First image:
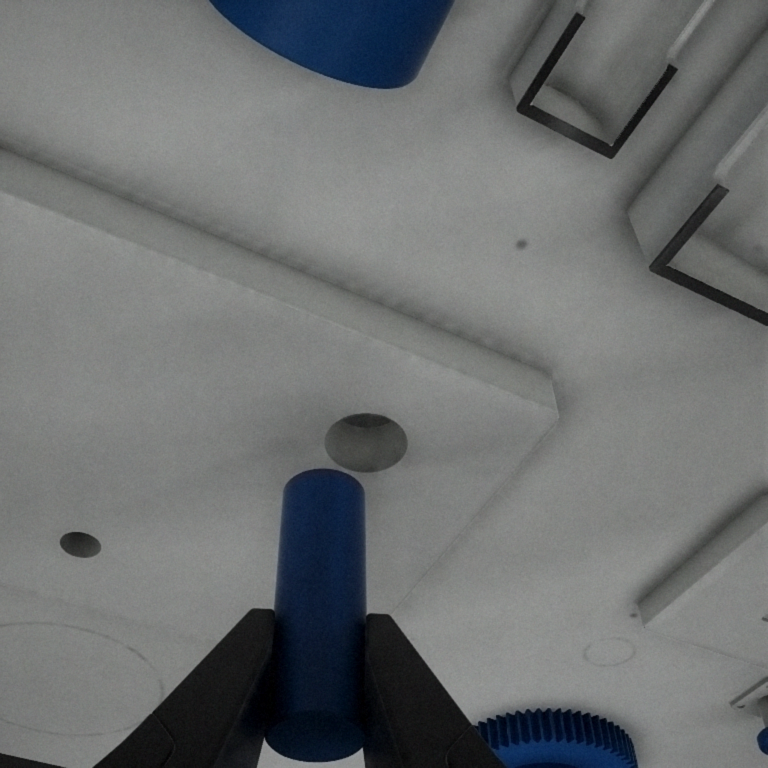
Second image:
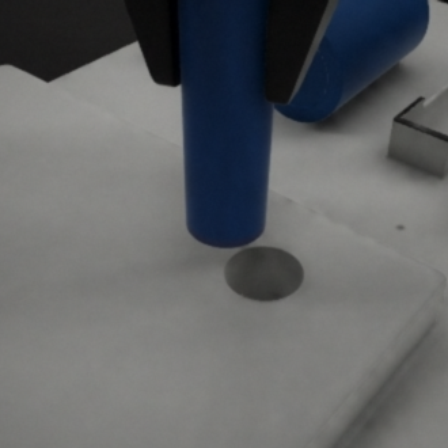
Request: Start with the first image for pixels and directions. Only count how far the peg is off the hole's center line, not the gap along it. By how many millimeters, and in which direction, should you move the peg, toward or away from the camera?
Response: 1.5 mm toward the camera
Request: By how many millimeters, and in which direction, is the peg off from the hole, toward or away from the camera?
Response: 1.5 mm away from the camera
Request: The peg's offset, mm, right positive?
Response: -7.9 mm
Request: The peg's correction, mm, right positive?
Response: 7.9 mm
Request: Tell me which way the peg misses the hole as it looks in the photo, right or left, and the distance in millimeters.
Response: Left, 7.9 millimeters
